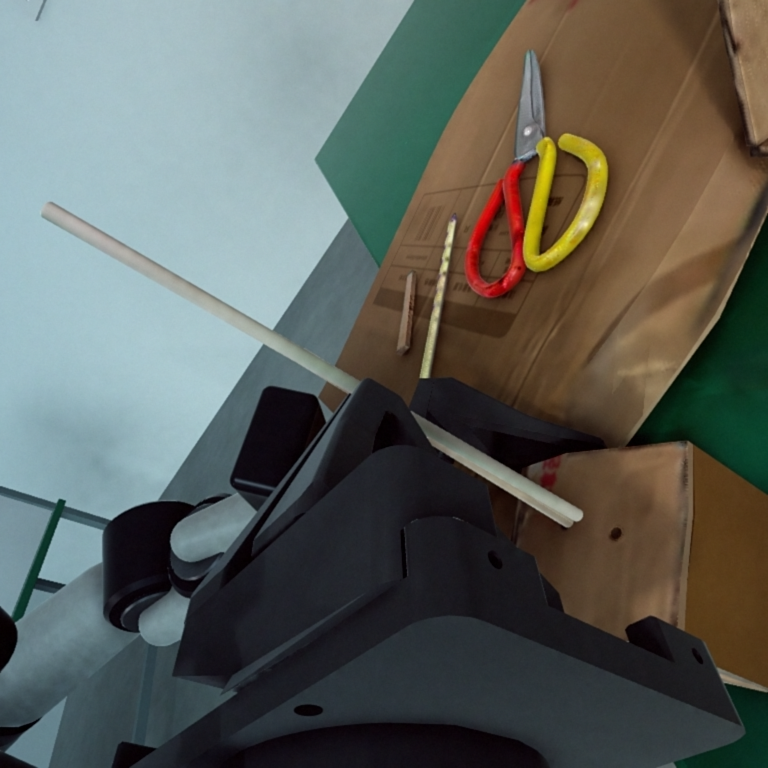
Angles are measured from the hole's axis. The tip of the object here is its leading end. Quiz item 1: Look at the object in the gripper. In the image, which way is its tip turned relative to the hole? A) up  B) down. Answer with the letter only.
B
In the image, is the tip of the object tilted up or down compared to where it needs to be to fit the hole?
down
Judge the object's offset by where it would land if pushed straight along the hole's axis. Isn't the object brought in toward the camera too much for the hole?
No
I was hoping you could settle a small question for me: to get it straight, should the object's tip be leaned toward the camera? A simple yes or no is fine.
No
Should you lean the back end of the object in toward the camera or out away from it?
toward
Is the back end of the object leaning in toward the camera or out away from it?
away
